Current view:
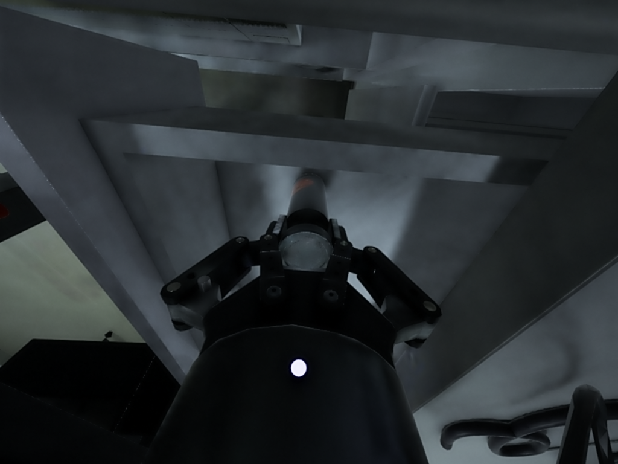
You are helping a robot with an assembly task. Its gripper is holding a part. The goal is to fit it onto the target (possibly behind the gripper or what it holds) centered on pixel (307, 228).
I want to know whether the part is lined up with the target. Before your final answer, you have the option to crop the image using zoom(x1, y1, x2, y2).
zoom(260, 170, 380, 290)
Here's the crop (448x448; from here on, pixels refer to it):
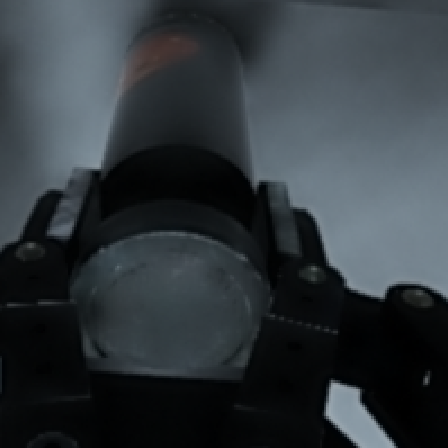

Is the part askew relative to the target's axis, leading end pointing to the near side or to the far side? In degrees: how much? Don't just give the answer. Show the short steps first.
Leading end at (170, 284)
10 mm back along its center line: (168, 313)
If it were straight, that would be at (169, 316)
The difference has a component of 2.4 px to the near side
At about 3.78 px/mm, that's 2.4 / 3.78 = 0.6 mm
Its back end leans asin(0.6 / 10) = 3° that way, so its leading end points to the far side
=> Far side, 3 deg

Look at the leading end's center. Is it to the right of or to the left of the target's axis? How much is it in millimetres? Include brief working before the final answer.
Leading end at (170, 284), target at (175, 217)
Gap along the axis ≈ 28.2 mm
Pushed straight on, it lands at (173, 210)
Its miss has a component of 2.3 px left
Scale that way ≈ 4.12 px/mm
Offset = 2.3 / 4.12 = 0.6 mm
=> Left, 0.6 mm

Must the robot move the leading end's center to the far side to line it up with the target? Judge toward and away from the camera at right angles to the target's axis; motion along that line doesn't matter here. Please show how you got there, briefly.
Leading end at (170, 284), target at (175, 217)
Gap along the axis ≈ 28.2 mm
Pushed straight on, it lands at (173, 210)
Its miss has a component of 7.2 px to the near side
Scale that way ≈ 3.43 px/mm
Offset = 7.2 / 3.43 = 2.1 mm
=> Yes
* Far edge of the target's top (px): (172, 282)
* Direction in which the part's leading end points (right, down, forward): [0.01, -0.52, 0.85]
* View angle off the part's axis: 36 deg
